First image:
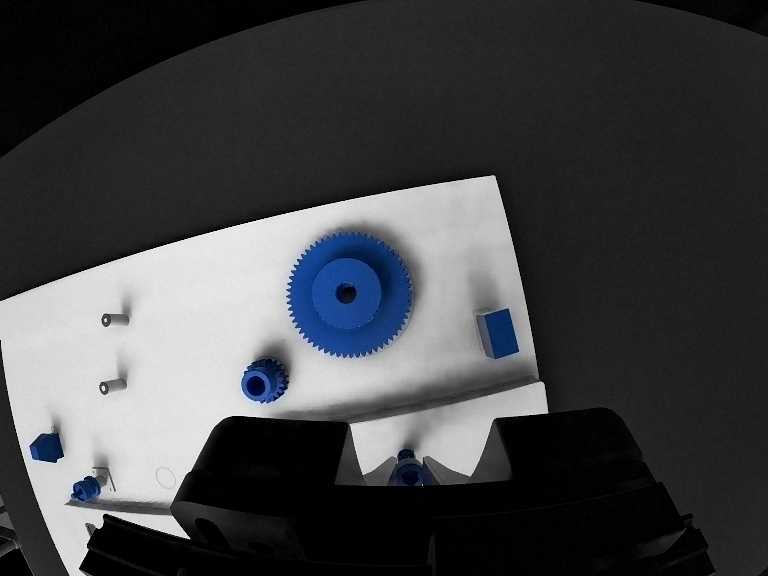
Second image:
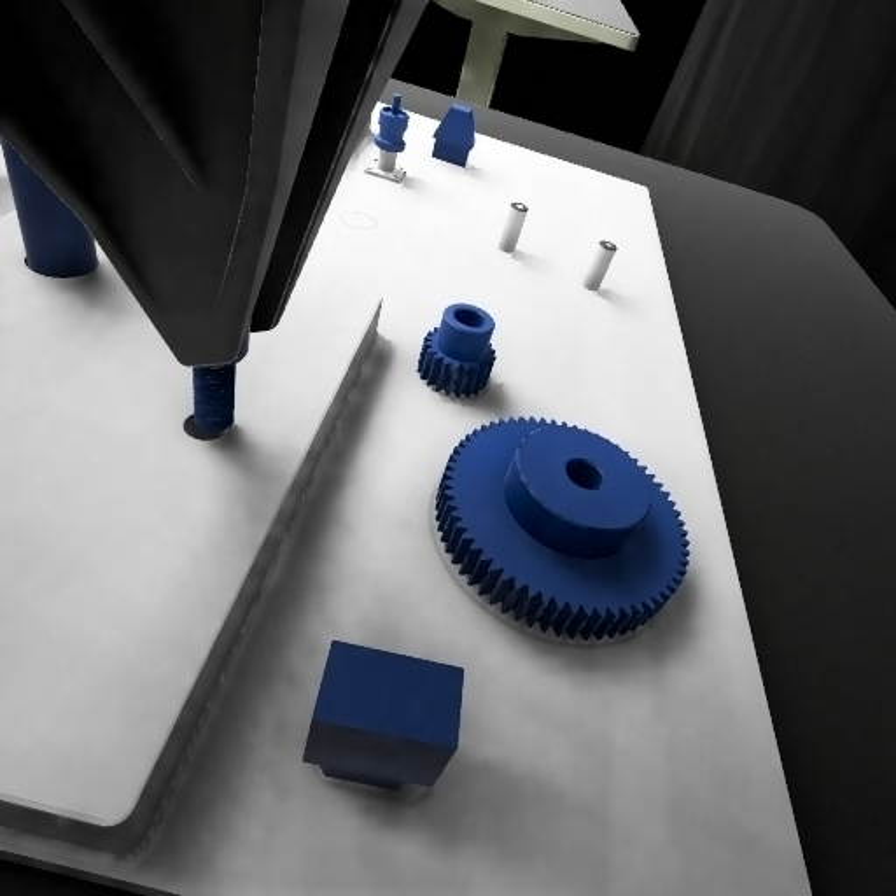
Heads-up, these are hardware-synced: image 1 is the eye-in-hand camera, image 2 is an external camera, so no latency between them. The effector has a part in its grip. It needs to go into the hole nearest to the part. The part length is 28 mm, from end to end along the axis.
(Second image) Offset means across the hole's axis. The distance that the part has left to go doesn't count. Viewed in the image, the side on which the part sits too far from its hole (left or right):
Right

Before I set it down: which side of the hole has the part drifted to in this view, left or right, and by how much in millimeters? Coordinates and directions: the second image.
Right, 1.7 millimeters
